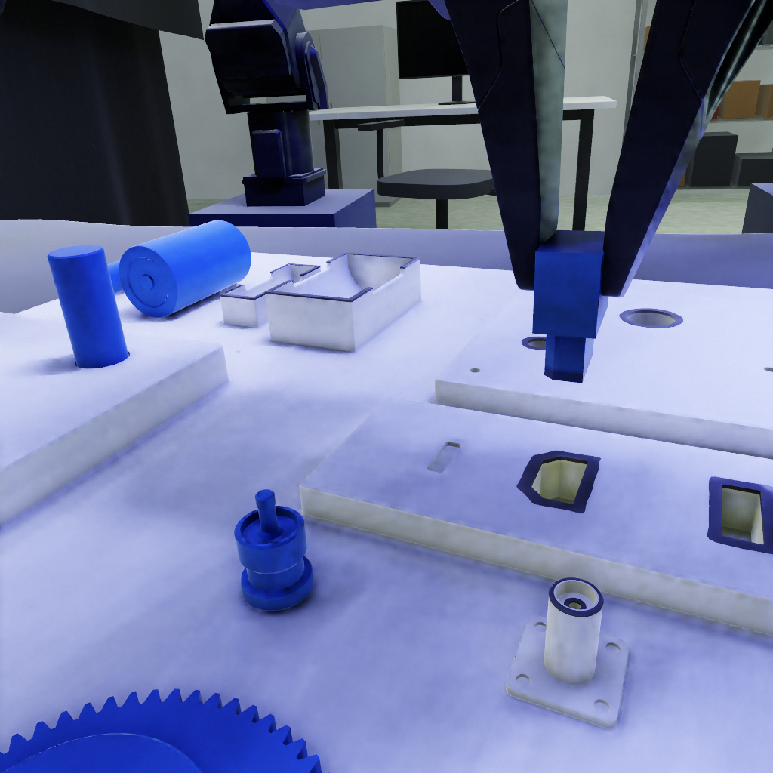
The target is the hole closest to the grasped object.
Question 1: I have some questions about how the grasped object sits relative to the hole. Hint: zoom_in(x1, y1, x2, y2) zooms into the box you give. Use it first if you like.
zoom_in(303, 230, 773, 700)
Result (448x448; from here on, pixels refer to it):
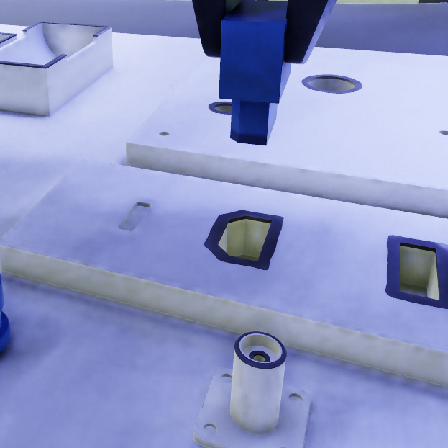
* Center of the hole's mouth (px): [243, 235]
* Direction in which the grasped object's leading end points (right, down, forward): [0.05, 0.91, 0.41]
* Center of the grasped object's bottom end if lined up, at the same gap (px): [251, 134]
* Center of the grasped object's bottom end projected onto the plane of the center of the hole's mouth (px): [245, 229]
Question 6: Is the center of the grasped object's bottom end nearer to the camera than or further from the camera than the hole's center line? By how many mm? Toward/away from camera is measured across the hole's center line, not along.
2.9 mm further
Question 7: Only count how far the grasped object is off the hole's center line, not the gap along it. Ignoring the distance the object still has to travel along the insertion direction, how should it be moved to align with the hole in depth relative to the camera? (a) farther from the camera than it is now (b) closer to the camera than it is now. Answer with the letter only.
b
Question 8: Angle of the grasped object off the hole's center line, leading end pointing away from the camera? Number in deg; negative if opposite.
-1
